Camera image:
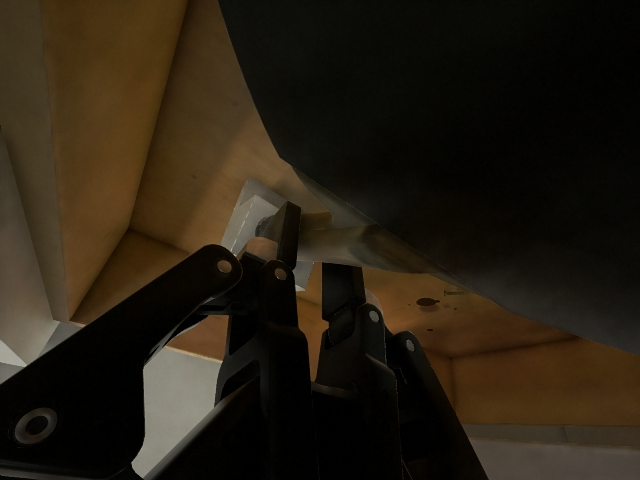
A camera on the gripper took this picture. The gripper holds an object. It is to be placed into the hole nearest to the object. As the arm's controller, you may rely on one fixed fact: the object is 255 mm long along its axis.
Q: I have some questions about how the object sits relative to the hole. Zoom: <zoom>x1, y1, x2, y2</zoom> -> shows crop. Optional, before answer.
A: <zoom>210, 40, 540, 370</zoom>
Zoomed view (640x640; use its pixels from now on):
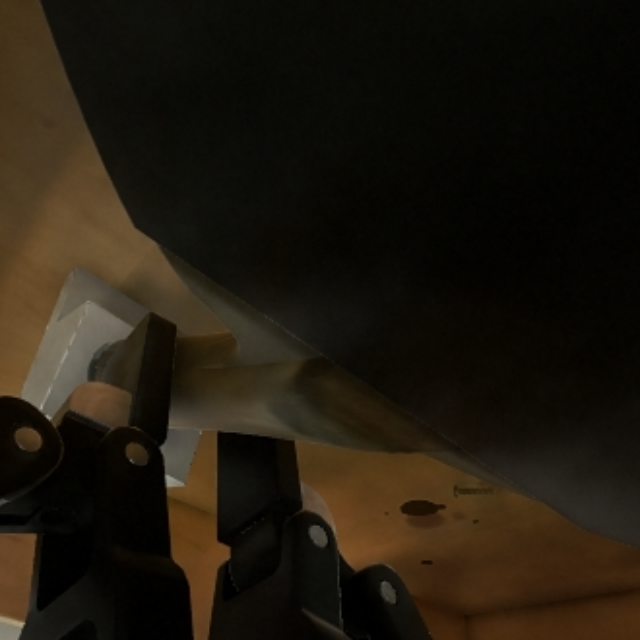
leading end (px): (146, 384)
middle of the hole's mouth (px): (138, 386)
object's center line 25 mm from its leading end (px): (183, 384)
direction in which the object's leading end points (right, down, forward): [-0.49, -0.01, 0.87]
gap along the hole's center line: 4.5 mm
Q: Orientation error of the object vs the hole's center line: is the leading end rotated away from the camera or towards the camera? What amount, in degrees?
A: away, 11.4°
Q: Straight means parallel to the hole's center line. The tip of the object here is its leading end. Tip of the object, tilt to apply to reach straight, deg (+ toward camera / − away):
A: 11.4°
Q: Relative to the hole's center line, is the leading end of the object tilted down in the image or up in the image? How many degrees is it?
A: up, 7.9°
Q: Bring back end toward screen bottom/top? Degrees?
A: Toward screen top, 7.9°
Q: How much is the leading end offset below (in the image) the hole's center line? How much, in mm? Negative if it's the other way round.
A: +0.1
